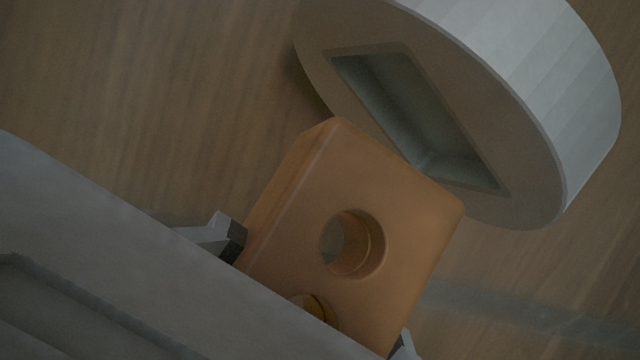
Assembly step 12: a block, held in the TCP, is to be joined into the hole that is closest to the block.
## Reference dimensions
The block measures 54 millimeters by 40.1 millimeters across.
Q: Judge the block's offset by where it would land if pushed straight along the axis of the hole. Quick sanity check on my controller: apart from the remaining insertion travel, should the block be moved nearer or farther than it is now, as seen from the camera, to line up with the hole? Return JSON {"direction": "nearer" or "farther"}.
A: {"direction": "nearer"}
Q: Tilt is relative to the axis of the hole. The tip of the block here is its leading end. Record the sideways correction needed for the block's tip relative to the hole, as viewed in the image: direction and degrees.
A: Right, 10°
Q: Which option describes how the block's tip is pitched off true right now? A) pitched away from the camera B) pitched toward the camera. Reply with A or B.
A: B
